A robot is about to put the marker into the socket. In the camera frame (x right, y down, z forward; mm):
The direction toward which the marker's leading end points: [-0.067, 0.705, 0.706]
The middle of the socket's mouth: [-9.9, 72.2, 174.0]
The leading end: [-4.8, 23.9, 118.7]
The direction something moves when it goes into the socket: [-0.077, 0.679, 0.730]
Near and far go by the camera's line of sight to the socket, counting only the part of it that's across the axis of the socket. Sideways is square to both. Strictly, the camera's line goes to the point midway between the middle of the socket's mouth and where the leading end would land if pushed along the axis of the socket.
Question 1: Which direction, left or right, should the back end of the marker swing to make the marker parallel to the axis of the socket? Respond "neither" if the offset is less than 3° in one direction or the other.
neither
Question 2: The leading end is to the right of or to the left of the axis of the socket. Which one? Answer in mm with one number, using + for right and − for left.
0
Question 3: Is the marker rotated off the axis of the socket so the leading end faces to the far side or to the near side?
Near side
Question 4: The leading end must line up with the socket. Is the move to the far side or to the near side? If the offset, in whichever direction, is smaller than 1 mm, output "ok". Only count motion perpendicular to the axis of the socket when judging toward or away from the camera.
Far side
